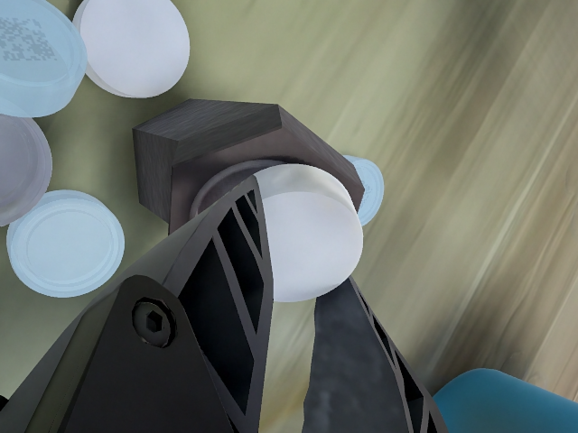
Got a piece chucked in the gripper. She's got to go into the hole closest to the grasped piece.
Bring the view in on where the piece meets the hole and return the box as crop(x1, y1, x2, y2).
crop(150, 60, 490, 400)
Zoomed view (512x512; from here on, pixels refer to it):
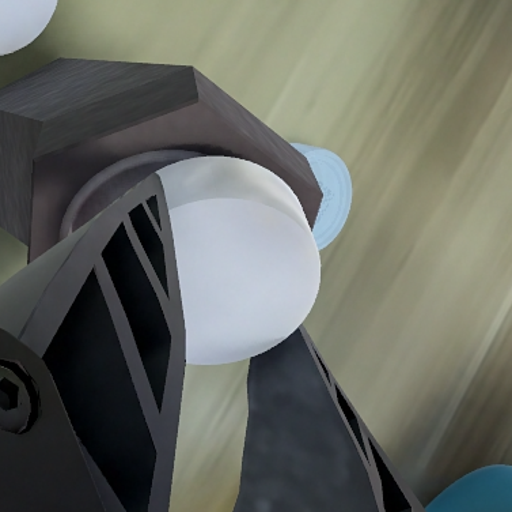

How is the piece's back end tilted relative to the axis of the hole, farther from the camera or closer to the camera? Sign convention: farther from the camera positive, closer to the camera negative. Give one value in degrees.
1

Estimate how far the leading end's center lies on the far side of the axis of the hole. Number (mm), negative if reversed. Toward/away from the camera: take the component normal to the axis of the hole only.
-3.5

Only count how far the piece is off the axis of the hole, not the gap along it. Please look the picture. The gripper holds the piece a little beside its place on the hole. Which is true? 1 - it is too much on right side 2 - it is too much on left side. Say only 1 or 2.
1

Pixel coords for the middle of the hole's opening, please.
[170, 249]

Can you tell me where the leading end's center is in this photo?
[208, 243]

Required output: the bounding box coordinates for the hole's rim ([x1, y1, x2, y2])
[67, 158, 270, 327]

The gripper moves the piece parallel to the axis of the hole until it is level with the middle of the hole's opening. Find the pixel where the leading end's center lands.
[206, 228]
